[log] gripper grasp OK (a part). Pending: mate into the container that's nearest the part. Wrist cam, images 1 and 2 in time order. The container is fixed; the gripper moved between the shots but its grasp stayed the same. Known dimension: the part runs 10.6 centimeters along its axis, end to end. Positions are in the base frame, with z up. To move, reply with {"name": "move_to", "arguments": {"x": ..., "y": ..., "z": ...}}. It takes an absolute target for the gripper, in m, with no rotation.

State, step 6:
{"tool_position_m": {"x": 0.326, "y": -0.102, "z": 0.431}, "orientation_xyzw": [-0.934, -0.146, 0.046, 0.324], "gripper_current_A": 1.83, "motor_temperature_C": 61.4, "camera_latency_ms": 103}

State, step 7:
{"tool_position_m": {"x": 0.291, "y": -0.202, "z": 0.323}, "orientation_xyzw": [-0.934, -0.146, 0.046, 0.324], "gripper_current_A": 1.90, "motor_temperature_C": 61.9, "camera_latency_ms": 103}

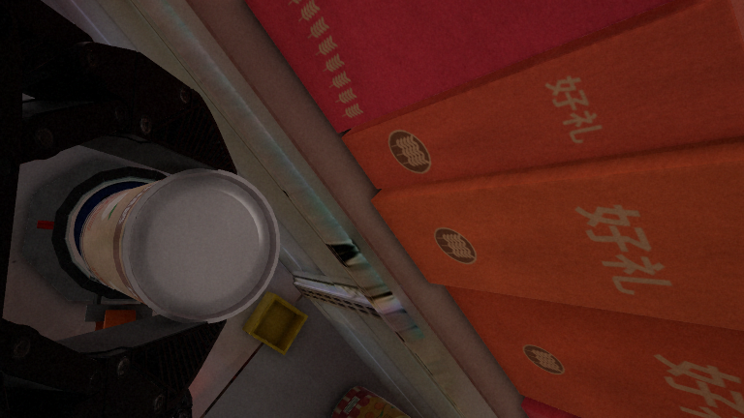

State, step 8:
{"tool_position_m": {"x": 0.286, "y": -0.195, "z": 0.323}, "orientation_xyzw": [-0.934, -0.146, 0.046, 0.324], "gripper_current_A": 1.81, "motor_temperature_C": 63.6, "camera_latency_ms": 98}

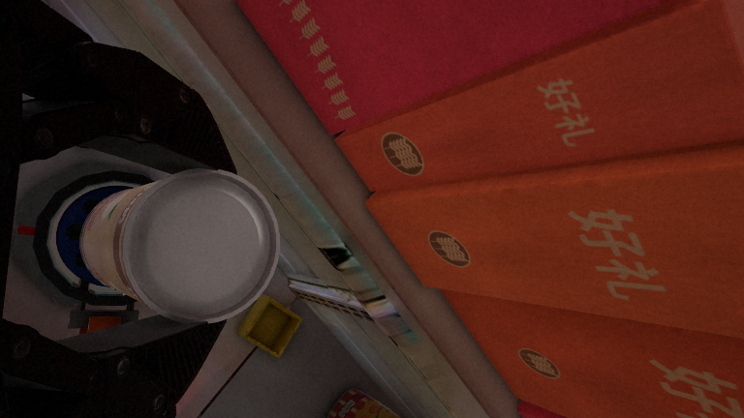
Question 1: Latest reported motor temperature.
63.6 C
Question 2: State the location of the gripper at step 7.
{"x": 0.291, "y": -0.202, "z": 0.323}
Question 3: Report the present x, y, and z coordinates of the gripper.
{"x": 0.286, "y": -0.195, "z": 0.323}
